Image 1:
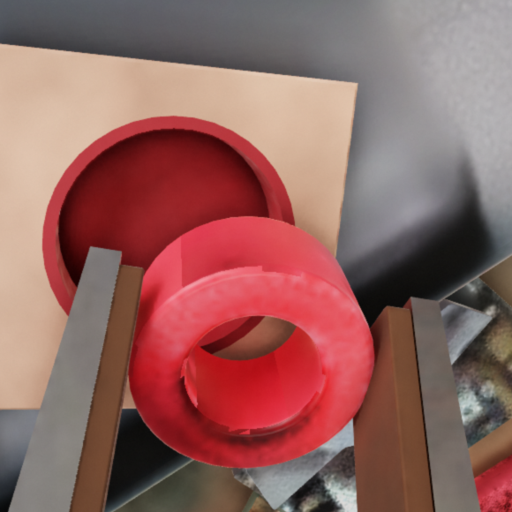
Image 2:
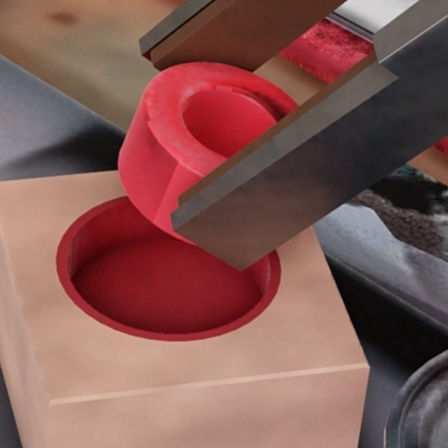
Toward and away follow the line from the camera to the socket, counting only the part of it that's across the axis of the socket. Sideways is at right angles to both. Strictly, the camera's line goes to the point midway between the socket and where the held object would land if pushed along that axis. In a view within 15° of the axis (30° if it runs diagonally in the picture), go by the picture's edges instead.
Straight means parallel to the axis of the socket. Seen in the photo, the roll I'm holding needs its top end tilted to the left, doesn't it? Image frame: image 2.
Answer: Yes
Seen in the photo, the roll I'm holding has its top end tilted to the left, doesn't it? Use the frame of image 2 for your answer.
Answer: No
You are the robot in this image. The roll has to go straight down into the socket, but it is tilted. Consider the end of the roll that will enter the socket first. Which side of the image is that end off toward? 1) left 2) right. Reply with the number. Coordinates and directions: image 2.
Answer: 1
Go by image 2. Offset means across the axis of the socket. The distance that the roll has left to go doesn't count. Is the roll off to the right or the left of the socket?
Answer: It's off to the right.
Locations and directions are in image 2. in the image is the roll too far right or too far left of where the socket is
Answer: too far right
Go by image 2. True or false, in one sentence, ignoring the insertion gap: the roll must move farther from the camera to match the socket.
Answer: False, it must not move farther from the camera.
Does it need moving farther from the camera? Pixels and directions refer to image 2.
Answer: No.
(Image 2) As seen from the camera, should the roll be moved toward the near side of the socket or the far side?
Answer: near
